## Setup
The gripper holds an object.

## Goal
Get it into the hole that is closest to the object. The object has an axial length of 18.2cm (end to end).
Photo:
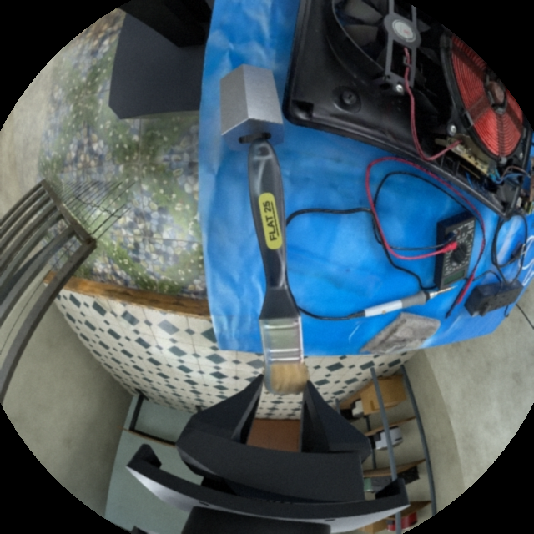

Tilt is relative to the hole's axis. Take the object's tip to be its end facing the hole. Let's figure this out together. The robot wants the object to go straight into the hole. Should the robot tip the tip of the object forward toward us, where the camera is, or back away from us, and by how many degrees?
Back away from us, 3 degrees.
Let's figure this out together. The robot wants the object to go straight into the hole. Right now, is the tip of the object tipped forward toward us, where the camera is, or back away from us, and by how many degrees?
Forward toward us, 3 degrees.
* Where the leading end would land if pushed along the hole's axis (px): (259, 137)
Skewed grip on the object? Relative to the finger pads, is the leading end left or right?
Left
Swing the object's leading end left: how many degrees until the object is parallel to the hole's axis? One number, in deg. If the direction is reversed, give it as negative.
0
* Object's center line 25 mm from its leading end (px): (263, 172)
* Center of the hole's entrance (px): (254, 137)
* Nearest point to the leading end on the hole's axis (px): (254, 138)
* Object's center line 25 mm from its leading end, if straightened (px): (263, 171)
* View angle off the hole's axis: 57°
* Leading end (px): (259, 138)
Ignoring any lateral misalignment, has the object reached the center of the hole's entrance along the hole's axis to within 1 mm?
Yes
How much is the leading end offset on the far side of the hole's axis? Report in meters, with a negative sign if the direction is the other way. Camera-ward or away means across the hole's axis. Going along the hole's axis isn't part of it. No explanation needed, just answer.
0.000
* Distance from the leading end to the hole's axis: 0.003 m
